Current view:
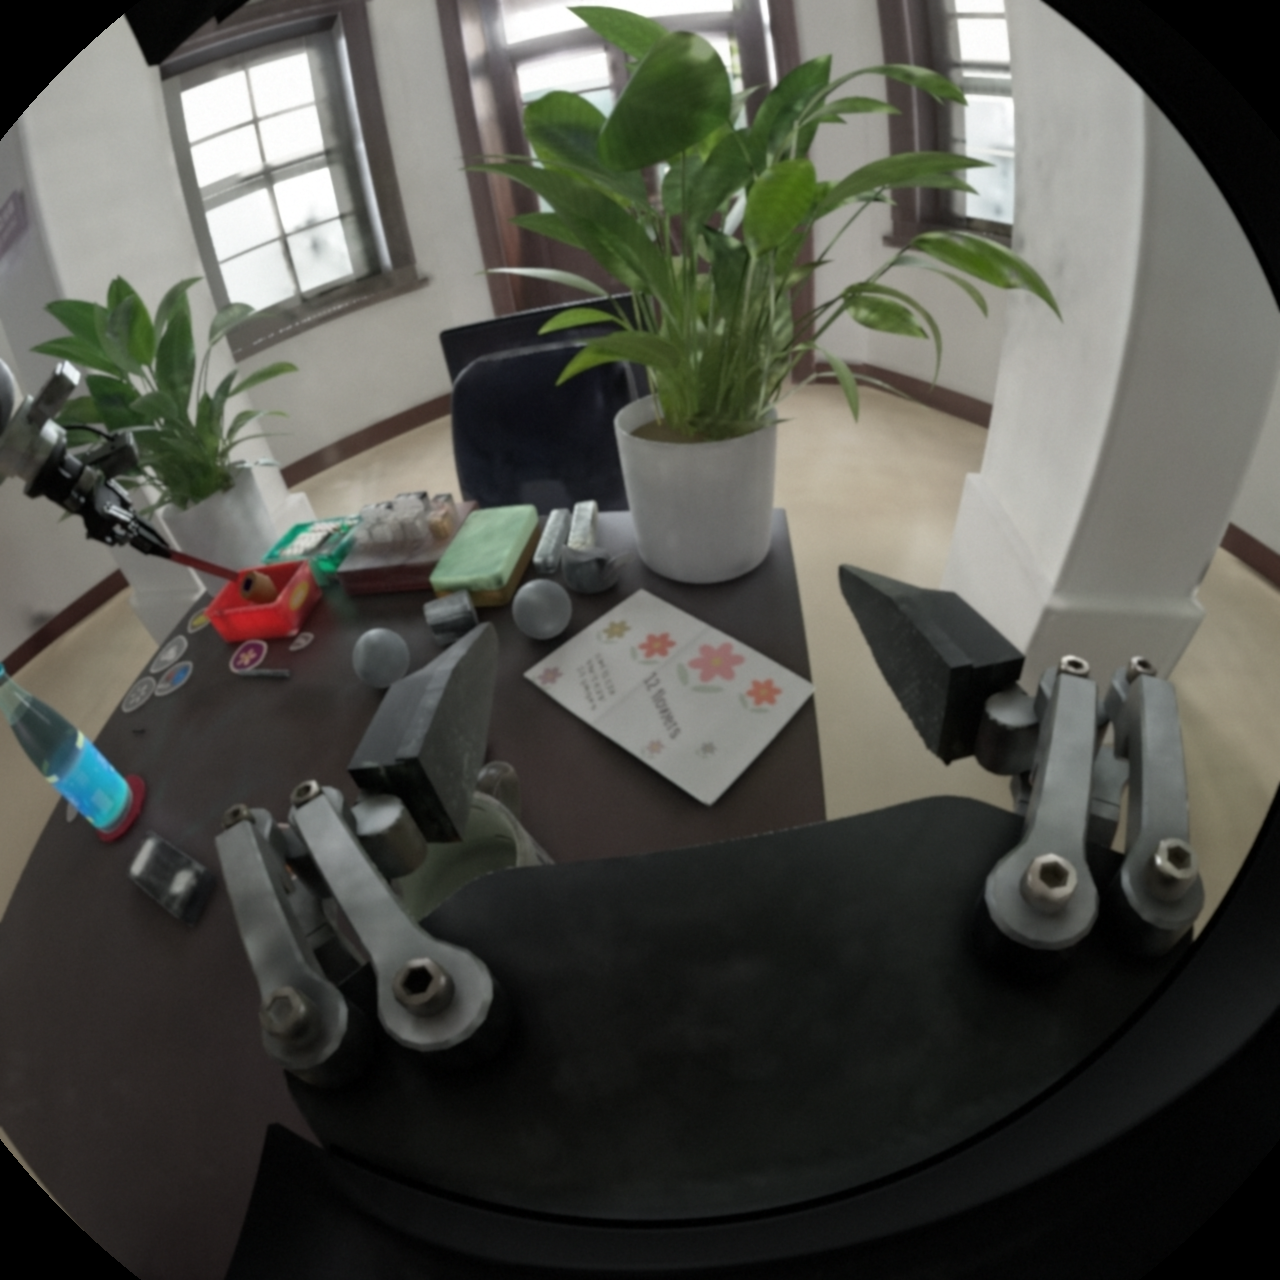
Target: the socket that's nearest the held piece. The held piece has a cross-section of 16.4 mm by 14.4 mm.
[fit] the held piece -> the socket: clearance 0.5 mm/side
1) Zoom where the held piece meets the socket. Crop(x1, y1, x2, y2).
crop(180, 530, 280, 630)
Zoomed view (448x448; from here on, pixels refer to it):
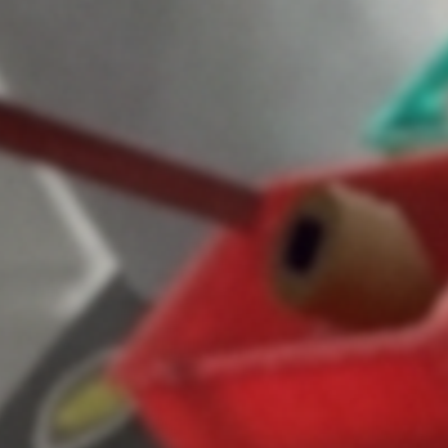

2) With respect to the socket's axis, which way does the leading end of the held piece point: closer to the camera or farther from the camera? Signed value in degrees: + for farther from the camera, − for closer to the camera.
-4

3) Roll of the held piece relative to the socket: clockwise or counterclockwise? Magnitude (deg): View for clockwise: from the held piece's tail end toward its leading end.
Hard to tell from this view: somewhere between 28 degrees clockwise and 8 degrees counterclockwise. A closer look or another angle would help.

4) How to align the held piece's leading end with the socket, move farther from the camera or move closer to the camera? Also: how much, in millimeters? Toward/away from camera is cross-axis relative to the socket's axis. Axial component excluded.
Hard to tell from this view: probably between 13.0 mm closer and 1.0 mm closer. I'd look again from closer, or from another side.

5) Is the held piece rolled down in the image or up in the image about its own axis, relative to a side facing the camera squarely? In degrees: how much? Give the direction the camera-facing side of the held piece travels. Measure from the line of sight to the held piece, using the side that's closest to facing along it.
Can't tell exactly from this view: somewhere between 26 degrees up and 10 degrees down. A closer look or another angle would help.

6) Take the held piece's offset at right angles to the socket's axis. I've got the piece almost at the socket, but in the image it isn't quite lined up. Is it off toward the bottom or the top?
top

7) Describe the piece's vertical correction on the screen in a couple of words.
Move it down

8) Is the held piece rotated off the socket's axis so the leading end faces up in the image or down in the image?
up

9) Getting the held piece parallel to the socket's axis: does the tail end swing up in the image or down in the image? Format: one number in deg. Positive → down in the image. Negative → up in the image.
-3
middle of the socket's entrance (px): (303,245)
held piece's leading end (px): (250,208)
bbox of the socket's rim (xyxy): [284, 217, 323, 273]
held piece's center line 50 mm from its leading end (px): (107,160)
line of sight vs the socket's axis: 58 degrees
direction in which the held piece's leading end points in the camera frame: [0.34, 0.19, 0.92]
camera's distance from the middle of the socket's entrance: 77.5 cm
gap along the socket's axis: 19.9 mm
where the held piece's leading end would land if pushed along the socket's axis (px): (302,229)
